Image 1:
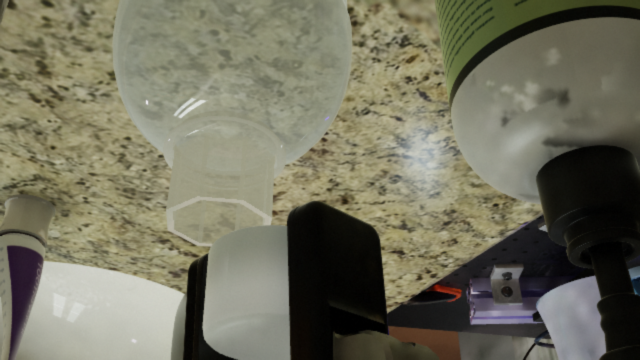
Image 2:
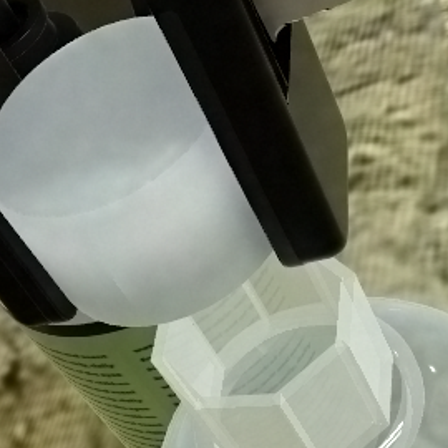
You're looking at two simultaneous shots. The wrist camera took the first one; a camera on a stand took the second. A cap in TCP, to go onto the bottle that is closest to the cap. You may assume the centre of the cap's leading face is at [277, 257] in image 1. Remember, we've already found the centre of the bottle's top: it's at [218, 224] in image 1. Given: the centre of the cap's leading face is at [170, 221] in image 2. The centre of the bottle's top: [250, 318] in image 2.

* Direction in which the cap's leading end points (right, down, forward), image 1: [0.00, -0.84, 0.55]
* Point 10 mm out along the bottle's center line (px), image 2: [216, 262]
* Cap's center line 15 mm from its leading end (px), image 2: [112, 131]
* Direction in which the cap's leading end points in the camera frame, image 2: [0.47, 0.59, 0.66]
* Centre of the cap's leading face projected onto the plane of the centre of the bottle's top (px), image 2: [191, 256]
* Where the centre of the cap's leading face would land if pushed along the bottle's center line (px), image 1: [278, 230]

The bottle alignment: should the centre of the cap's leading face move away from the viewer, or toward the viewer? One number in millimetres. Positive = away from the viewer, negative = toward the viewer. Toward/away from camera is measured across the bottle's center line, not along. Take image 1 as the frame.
-1.4

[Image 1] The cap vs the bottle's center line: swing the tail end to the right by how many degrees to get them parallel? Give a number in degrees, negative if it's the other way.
+0.1

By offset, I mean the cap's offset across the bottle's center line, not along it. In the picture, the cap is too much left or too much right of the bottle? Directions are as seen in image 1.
Too much right

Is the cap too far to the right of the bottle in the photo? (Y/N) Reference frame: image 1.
Y
